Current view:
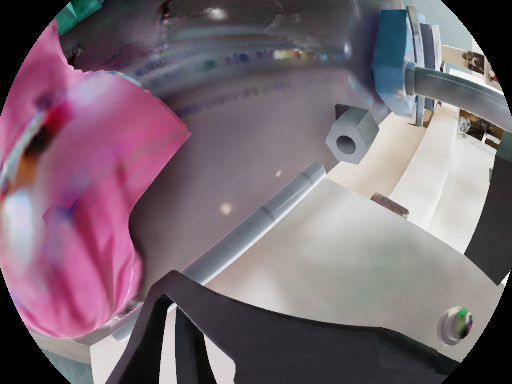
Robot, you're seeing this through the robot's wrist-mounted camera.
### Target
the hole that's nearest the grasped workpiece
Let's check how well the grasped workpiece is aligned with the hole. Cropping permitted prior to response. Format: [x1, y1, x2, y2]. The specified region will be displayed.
[250, 90, 380, 220]
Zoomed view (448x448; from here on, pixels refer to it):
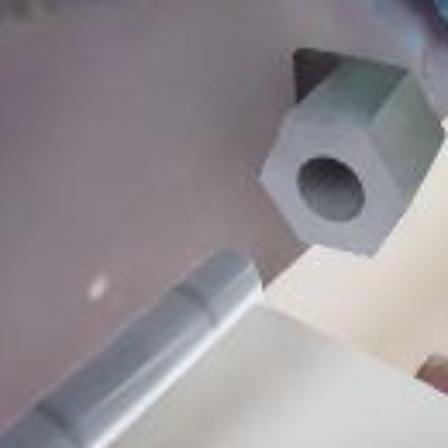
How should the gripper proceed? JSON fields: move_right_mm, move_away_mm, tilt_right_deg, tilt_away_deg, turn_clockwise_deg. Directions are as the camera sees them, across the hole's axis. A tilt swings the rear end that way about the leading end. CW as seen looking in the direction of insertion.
{"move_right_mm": 3.5, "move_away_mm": -2.6, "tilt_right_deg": 4, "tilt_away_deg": -1, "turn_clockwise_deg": 0}
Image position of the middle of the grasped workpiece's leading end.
(236, 273)
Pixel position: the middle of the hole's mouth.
(330, 190)
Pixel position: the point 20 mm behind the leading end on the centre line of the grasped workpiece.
(159, 344)
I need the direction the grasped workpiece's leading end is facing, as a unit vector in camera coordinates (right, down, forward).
[0.73, -0.58, 0.35]
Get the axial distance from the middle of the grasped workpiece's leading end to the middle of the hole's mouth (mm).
29.8
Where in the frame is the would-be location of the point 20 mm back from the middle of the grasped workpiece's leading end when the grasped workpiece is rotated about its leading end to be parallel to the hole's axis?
(167, 351)
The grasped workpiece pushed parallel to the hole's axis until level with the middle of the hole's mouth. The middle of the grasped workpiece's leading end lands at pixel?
(310, 186)
